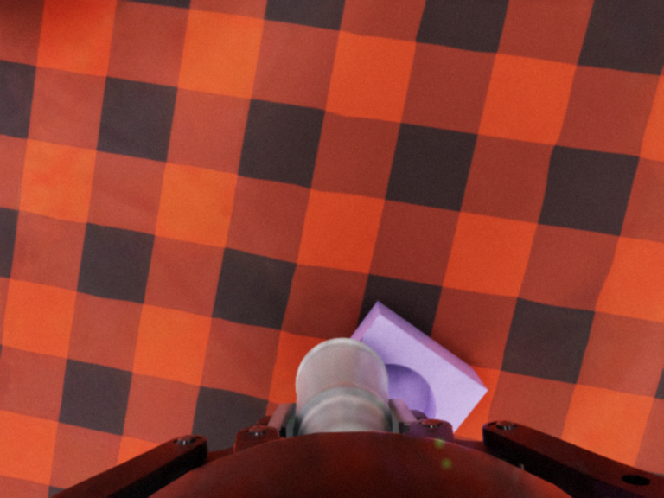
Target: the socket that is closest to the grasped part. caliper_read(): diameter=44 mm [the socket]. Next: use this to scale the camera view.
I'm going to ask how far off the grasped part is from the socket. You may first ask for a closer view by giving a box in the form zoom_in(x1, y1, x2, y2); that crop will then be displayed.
zoom_in(210, 218, 490, 498)
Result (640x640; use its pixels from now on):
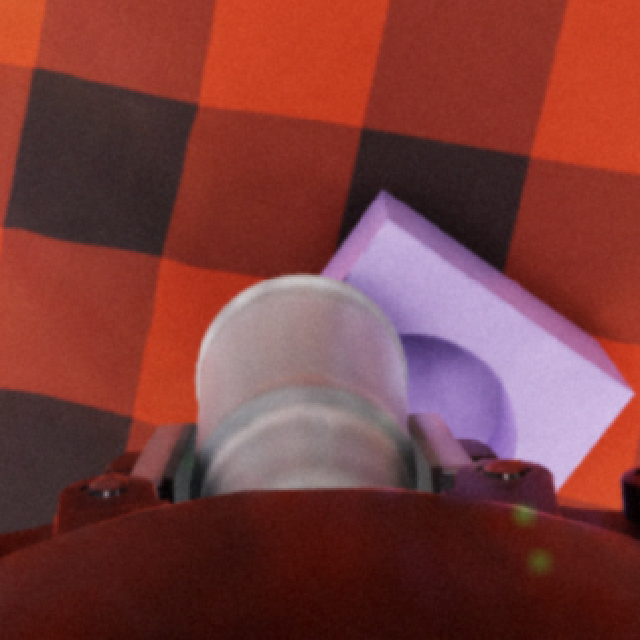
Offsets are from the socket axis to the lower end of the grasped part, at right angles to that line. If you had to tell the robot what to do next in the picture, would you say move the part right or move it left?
I'd say move it right.
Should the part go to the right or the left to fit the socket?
It should go to the right.
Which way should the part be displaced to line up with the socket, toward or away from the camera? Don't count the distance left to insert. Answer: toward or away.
away
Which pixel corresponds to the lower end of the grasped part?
(301, 374)
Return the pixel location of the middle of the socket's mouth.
(411, 434)
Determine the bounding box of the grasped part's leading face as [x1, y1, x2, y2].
[196, 272, 405, 475]
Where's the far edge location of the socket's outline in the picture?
(412, 533)
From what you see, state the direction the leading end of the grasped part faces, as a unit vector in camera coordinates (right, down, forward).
[0.00, -0.09, 1.00]
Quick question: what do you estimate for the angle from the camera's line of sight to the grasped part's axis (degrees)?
23°
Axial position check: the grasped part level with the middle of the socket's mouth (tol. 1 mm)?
no
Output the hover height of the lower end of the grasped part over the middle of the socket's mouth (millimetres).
6.2 mm
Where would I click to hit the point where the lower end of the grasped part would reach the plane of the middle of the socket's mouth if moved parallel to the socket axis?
(302, 363)
